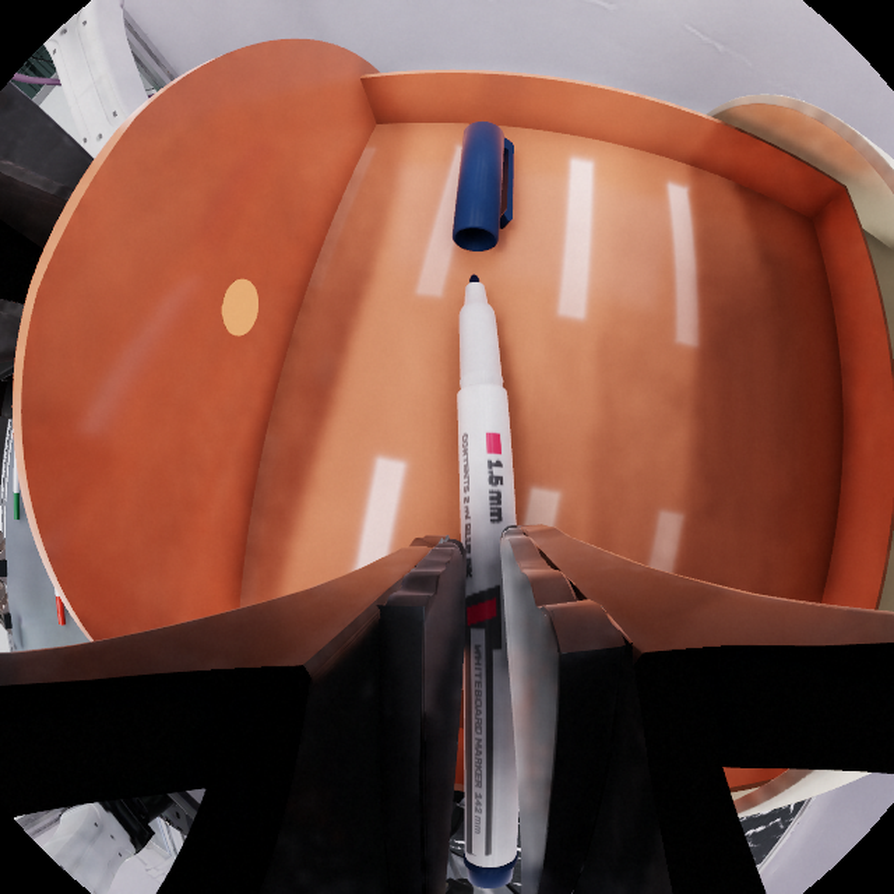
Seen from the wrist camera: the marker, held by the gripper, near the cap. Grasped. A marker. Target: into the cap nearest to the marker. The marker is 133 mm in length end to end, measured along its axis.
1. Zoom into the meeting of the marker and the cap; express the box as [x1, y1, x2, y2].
[350, 160, 590, 400]
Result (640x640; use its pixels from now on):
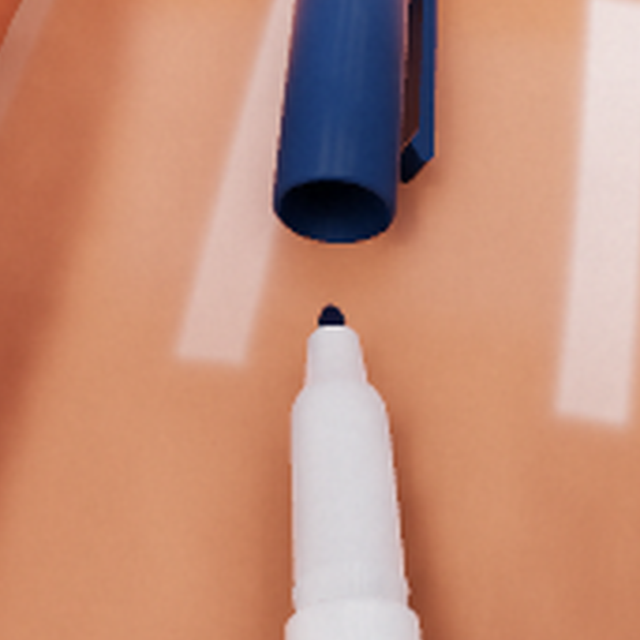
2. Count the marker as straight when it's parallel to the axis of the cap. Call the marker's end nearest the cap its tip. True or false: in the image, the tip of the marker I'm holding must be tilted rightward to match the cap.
True
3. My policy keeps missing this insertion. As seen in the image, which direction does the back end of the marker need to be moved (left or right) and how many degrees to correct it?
Left, 7 degrees
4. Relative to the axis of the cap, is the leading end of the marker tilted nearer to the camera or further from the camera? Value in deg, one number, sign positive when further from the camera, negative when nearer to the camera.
14
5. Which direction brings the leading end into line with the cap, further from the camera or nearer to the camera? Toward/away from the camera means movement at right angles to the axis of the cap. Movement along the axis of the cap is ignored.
Nearer
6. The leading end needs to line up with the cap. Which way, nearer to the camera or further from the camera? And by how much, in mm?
Nearer, 5 mm
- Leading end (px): (330, 306)
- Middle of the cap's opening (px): (333, 212)
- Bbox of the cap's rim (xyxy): [278, 179, 388, 242]
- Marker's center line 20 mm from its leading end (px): (343, 486)
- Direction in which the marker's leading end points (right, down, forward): [-0.01, -0.94, 0.34]
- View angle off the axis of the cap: 54°
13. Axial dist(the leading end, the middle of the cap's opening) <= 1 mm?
No
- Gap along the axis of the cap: 7 mm
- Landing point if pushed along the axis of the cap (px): (336, 241)
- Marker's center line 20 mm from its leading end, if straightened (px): (311, 512)
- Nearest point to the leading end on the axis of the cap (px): (327, 279)
